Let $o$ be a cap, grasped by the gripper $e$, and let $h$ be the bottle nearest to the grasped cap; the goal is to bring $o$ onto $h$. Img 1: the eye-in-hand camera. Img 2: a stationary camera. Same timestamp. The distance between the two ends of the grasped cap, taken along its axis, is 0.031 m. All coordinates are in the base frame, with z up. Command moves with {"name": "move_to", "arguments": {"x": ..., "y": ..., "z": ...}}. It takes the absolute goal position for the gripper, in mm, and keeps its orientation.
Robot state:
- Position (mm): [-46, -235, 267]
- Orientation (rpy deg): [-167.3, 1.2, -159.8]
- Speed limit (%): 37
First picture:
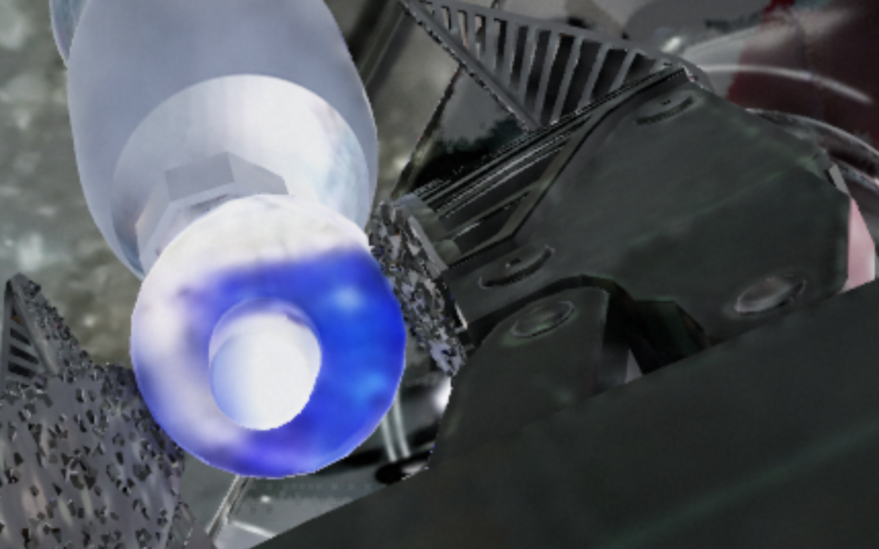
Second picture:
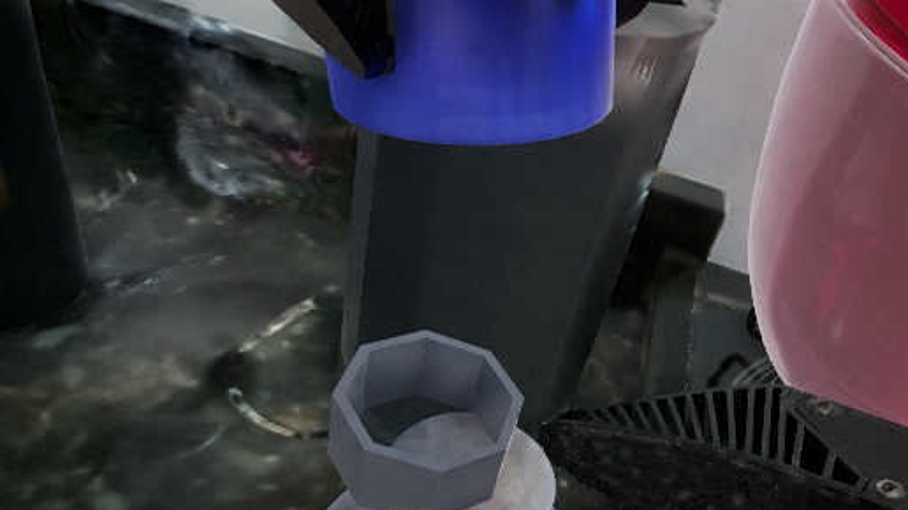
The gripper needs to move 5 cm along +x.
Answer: {"name": "move_to", "arguments": {"x": 4, "y": -235, "z": 267}}
